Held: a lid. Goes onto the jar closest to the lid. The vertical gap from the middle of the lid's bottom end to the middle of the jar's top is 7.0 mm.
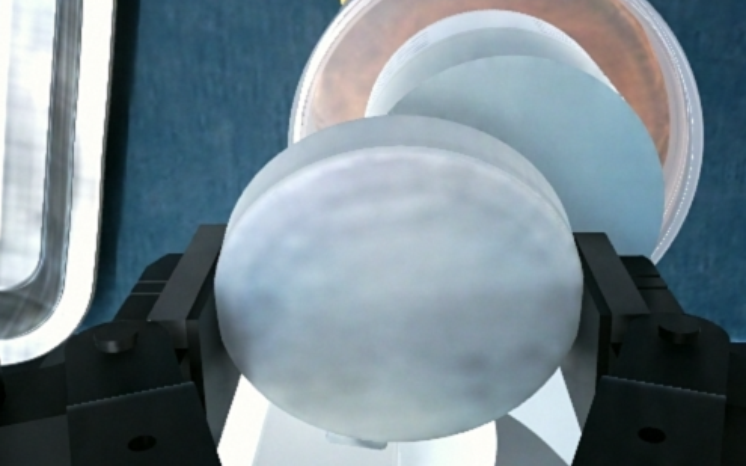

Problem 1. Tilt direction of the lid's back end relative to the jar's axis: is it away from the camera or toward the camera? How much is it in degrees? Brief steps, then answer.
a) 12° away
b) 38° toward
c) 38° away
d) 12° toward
If it were straight, the lid would be seen about 24° from end-on
It's seen about 36° from end-on
Its back end leans 36 - 24 = 12° away from the camera, so its leading end points toward the camera
Answer: a
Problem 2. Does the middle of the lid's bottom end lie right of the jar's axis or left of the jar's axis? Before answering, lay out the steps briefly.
Leading end at x=399, y=269, jar at x=508, y=210
Gap along the axis ≈ 7.0 mm
Pushed straight on, it lands at x=400, y=250
Its miss has a component of 111.9 px left
Scale that way ≈ 6.46 px/mm
Offset = 111.9 / 6.46 = 17.3 mm
Answer: Left
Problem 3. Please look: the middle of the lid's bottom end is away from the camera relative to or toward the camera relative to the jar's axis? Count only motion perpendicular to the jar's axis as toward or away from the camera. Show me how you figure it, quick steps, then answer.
Leading end at x=399, y=269, jar at x=508, y=210
Gap along the axis ≈ 7.0 mm
Pushed straight on, it lands at x=400, y=250
Its miss has a component of 28.9 px away from the camera
Scale that way ≈ 5.99 px/mm
Offset = 28.9 / 5.99 = 4.8 mm
Answer: Away
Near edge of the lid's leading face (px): x=376, y=114
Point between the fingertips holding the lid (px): x=400, y=285
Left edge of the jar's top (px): x=351, y=226
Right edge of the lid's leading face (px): x=573, y=251
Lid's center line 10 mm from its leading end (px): x=400, y=311
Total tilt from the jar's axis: 12°
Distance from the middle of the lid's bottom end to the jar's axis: 18.0 mm
